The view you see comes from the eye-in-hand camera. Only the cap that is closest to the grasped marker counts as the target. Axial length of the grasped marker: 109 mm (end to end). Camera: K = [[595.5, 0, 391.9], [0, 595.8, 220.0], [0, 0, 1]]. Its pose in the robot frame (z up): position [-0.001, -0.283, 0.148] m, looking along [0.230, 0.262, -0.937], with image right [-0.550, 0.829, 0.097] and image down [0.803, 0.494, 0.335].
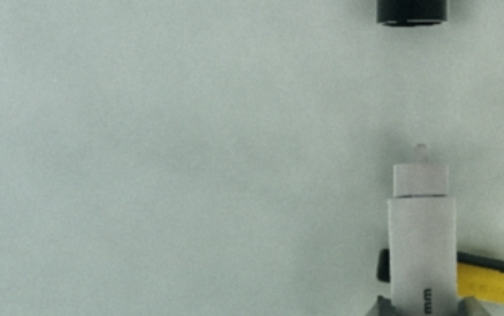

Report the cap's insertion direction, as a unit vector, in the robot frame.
[-0.82, -0.57, -0.11]
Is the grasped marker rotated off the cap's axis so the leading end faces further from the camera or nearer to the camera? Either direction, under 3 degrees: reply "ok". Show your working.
If it were straight, the grasped marker would be seen about 96° from end-on
It's seen about 82° from end-on
Its tail end leans 96 - 82 = 14° nearer to the camera, so its leading end points further from the camera
So: Further
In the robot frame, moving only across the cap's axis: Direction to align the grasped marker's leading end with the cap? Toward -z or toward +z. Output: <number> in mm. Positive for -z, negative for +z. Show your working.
Move to the right ≈ -1.5 mm, along [-0.58, 0.81, 0.13]
Move further from the camera ≈ 2.2 mm, along [0.01, 0.17, -0.99]
z: -1.5 × 0.13 + 2.2 × -0.99 = -2.4 mm
So: 2.4
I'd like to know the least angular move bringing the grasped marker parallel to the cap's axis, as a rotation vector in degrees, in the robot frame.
[-8, 11, 1]
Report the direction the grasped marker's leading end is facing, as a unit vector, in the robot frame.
[-0.78, -0.52, -0.34]
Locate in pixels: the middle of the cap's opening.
[412, 23]
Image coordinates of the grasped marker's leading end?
[420, 143]
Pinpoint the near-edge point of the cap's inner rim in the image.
[411, 21]
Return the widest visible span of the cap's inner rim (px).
61
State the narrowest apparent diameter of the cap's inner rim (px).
5
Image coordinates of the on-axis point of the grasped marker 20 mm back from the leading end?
[423, 228]
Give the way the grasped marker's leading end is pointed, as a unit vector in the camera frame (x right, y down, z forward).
[-0.03, -1.00, 0.01]
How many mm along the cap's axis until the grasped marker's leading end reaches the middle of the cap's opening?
26.9 mm
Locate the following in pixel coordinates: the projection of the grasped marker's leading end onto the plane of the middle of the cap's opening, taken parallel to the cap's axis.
[418, 22]
